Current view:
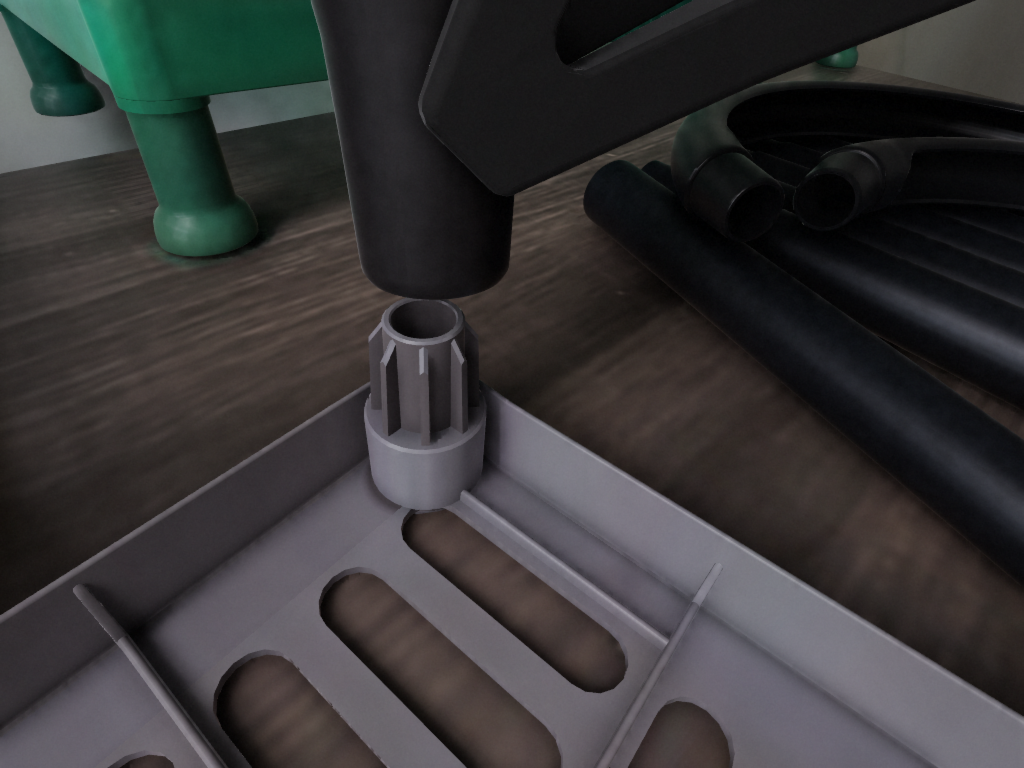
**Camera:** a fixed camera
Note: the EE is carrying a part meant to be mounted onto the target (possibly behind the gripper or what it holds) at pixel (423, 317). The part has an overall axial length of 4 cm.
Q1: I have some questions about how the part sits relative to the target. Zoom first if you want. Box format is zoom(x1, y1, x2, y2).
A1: zoom(50, 0, 650, 600)
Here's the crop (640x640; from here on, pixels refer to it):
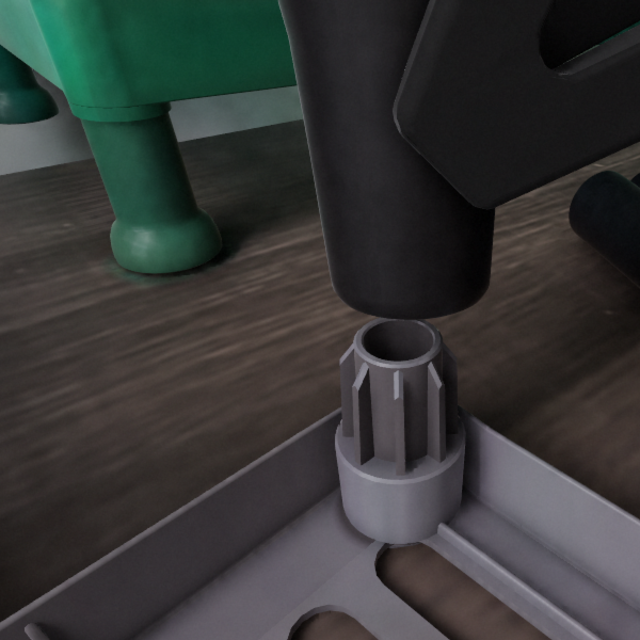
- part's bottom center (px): (412, 288)
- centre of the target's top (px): (398, 338)
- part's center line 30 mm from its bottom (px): (401, 50)
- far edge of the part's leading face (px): (410, 259)
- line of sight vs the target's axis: 54°
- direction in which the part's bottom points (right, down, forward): [-0.03, 0.82, 0.57]
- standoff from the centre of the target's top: 10.9 mm
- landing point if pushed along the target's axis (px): (413, 348)
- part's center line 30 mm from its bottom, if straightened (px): (406, 56)
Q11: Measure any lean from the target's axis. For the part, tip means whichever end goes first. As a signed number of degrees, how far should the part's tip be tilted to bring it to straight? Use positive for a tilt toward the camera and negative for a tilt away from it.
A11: -8°
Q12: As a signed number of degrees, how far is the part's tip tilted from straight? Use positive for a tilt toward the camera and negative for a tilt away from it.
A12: +8°
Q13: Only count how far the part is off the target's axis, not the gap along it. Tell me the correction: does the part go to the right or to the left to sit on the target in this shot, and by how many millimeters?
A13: To the left, 2.5 millimeters
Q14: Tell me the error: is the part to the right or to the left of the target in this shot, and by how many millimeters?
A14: To the right, 2.5 millimeters
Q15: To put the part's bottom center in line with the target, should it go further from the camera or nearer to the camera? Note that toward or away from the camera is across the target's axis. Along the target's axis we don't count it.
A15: further
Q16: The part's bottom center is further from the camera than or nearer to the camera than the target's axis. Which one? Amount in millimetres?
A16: nearer, 2.7 mm
